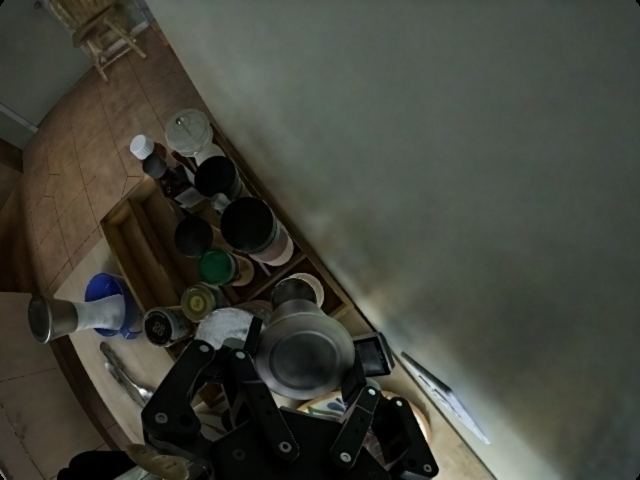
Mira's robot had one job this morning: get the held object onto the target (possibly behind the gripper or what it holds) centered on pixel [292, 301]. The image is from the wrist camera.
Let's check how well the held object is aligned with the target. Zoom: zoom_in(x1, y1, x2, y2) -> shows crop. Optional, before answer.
zoom_in(220, 250, 370, 400)
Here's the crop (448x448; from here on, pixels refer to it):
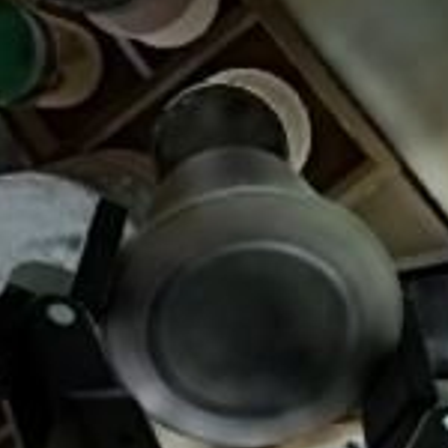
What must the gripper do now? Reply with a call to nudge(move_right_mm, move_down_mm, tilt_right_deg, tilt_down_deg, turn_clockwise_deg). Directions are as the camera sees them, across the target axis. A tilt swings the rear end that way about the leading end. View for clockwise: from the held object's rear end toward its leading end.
nudge(-7.6, -18.4, -8, -13, 0)
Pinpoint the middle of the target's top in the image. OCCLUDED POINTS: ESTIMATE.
[217, 153]
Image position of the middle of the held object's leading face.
[233, 227]
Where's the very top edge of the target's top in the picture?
[217, 85]
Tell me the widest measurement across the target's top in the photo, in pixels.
137 px
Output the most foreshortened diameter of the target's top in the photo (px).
132 px
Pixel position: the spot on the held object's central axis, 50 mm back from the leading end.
[249, 310]
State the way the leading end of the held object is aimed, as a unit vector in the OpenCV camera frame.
[-0.14, -0.07, 0.99]
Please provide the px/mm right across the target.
3.1
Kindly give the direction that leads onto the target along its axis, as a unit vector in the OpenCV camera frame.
[-0.01, 0.16, 0.99]
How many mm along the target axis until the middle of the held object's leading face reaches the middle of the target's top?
Hard to tell from nearly end-on: about 11 to 38 mm. A look from the side would settle it.
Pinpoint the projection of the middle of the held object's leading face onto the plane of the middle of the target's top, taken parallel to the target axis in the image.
[241, 211]
